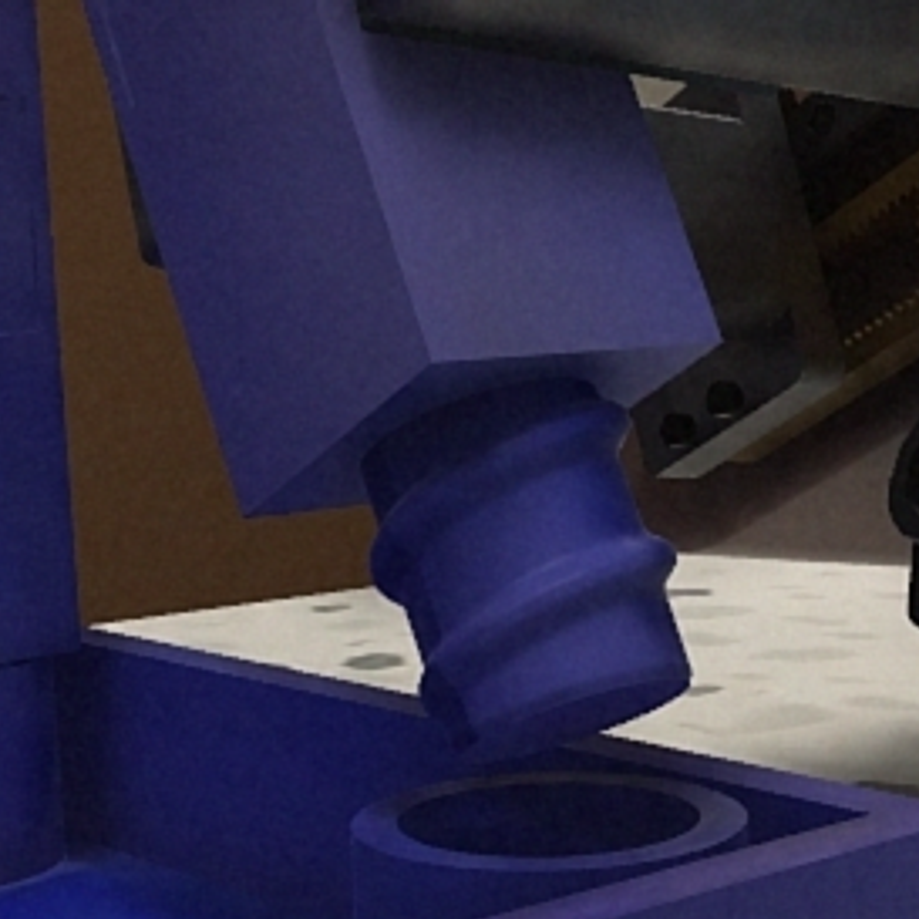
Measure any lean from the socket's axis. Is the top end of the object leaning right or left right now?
Left

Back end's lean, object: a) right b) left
b

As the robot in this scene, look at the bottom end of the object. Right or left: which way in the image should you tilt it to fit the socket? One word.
left

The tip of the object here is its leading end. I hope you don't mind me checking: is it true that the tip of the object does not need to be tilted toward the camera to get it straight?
Yes

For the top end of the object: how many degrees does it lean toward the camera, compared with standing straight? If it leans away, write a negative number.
-22°

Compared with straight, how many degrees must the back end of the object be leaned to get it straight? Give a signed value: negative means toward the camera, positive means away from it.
-22°

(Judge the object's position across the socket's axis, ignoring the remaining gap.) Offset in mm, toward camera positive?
2.2 mm

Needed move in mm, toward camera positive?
-2.2 mm

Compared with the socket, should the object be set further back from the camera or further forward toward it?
Further back

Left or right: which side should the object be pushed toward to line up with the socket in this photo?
left

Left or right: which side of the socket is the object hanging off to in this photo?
right

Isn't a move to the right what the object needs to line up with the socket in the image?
No
